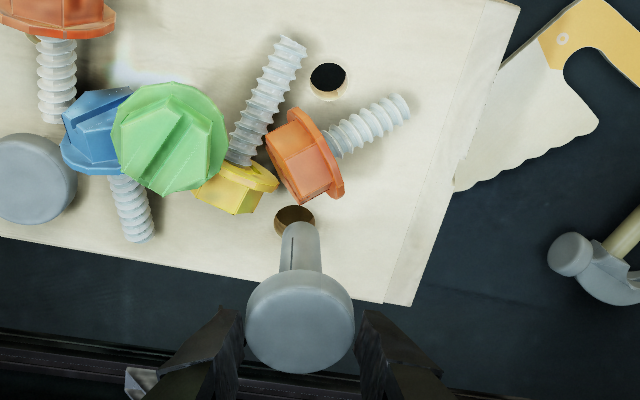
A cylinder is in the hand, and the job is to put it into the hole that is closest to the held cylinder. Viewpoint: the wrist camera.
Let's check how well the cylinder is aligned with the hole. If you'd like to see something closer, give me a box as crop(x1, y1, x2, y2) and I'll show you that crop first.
crop(230, 180, 370, 320)
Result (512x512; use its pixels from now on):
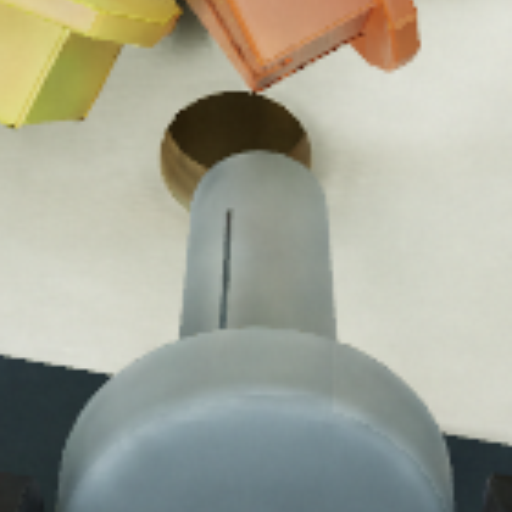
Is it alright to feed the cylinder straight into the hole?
No. Move the cylinder 2.5 mm left and 1.6 mm closer to the camera. Then slide it straight in.
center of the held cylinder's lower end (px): (259, 208)
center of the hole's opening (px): (235, 159)
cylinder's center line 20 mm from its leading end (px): (258, 318)
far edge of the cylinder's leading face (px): (258, 266)
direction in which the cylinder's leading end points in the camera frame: [-0.02, -0.46, 0.89]
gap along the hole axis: 7.7 mm
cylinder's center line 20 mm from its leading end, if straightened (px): (259, 313)
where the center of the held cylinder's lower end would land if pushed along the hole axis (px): (259, 172)
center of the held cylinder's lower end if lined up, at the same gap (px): (235, 195)
